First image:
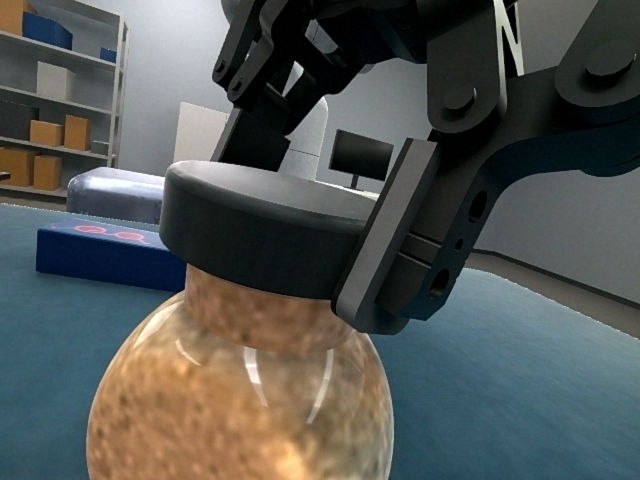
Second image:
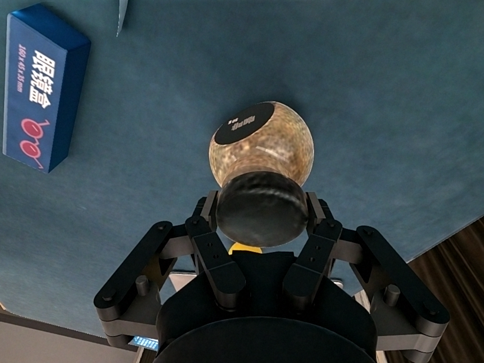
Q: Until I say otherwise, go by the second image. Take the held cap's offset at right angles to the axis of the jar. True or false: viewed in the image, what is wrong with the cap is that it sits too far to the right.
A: True

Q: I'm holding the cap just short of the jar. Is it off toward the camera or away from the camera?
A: It's off away from the camera.

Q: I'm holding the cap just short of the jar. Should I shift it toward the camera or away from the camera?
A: I should shift it toward the camera.

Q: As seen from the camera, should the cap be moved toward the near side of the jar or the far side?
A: near

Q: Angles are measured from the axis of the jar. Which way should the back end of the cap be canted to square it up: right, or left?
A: It should be canted left.

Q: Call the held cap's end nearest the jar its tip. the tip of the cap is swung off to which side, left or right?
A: left

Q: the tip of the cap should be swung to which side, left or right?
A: right
